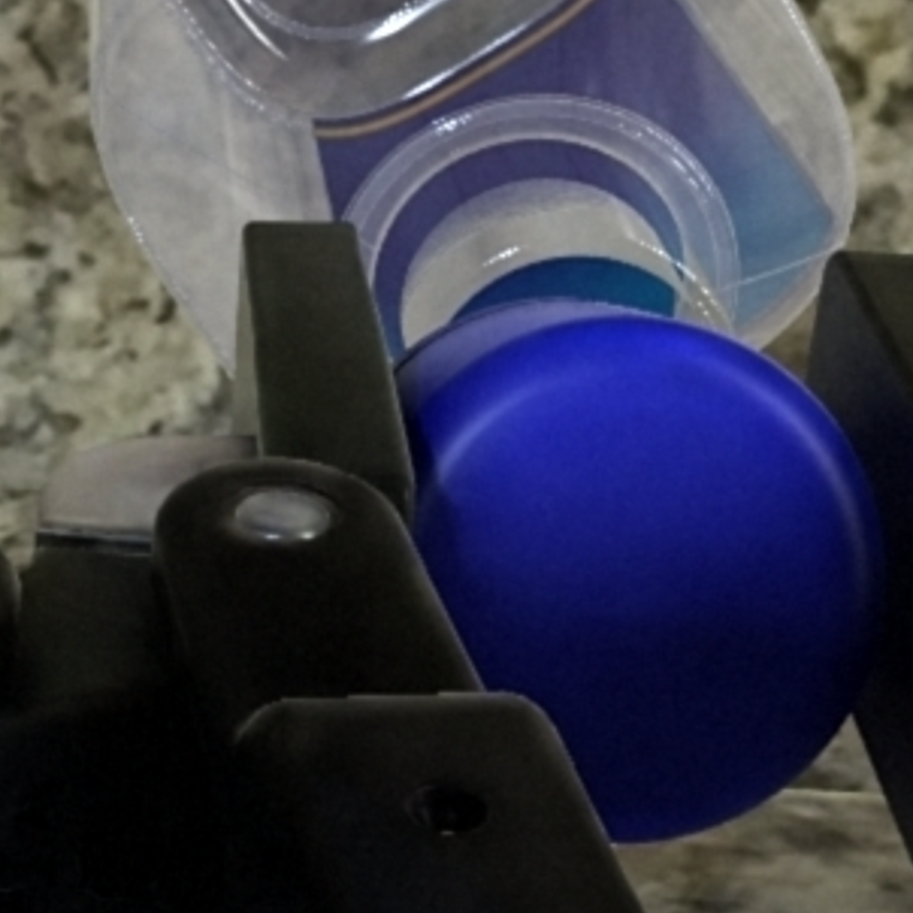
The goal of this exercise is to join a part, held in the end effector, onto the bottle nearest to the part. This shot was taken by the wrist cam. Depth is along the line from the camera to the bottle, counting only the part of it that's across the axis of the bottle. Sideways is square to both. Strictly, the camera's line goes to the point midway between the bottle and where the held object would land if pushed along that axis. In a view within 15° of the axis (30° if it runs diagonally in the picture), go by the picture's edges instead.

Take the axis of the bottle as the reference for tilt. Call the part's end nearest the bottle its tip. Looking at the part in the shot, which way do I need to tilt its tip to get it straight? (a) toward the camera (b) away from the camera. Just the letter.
a
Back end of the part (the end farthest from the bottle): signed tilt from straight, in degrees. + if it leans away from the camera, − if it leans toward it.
-19°
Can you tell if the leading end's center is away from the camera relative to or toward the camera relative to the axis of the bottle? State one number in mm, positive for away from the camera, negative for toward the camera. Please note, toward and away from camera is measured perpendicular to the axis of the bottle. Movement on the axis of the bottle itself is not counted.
-4.4
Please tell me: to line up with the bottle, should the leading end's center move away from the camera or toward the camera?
away
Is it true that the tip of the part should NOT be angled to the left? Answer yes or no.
yes
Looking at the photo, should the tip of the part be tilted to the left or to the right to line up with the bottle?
To the right.
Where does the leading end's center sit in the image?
(554, 537)
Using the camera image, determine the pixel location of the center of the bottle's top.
(570, 392)
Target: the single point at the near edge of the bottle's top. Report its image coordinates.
(517, 242)
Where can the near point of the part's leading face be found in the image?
(461, 316)
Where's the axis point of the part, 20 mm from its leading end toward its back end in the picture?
(618, 579)
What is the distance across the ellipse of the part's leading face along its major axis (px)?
482 px
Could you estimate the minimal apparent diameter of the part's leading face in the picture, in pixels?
475 px
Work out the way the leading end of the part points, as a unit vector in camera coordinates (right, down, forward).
[-0.01, -0.03, 1.00]
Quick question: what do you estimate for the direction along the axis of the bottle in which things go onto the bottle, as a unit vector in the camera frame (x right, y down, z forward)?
[0.00, -0.39, 0.92]
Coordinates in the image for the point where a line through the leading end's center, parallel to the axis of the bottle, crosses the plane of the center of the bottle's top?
(495, 361)
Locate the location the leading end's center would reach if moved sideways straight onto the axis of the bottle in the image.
(640, 572)
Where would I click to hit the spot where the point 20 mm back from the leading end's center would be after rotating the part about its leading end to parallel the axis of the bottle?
(609, 700)
